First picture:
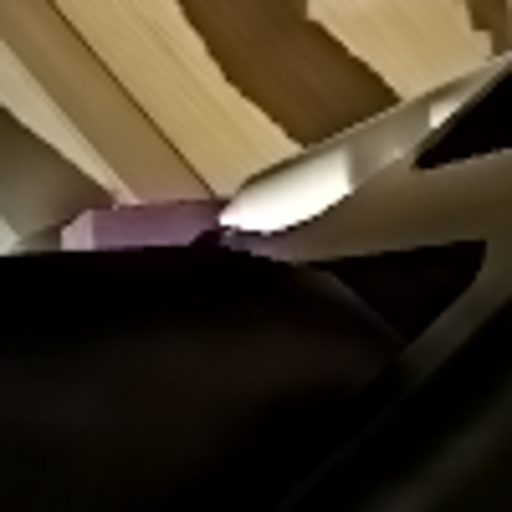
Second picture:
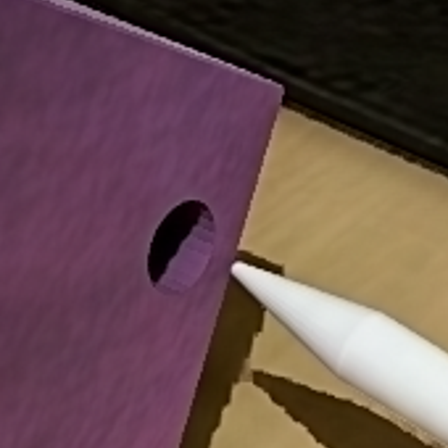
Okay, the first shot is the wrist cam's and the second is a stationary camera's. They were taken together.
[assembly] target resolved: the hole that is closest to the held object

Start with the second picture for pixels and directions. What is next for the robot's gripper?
Swing the held object's rear end 9° toward the top of the picture and 5° to the near side, pivoting on its leading end. Move the held object 6.5 mm to the near side. Then guide it straight in.
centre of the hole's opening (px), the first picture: (218, 261)
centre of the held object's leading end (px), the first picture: (222, 219)
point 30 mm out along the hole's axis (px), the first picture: (266, 247)
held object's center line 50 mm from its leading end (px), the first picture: (370, 157)
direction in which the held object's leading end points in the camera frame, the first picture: [-0.47, 0.28, 0.84]
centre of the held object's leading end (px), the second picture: (233, 266)
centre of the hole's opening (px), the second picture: (182, 248)
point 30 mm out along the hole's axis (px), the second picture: (432, 353)
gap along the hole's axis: 2.3 mm
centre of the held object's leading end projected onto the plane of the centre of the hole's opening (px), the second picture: (215, 259)
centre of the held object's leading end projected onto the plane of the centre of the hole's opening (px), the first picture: (219, 221)
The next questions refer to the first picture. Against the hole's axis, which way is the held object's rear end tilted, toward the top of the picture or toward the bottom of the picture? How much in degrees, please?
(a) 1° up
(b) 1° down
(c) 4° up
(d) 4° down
c
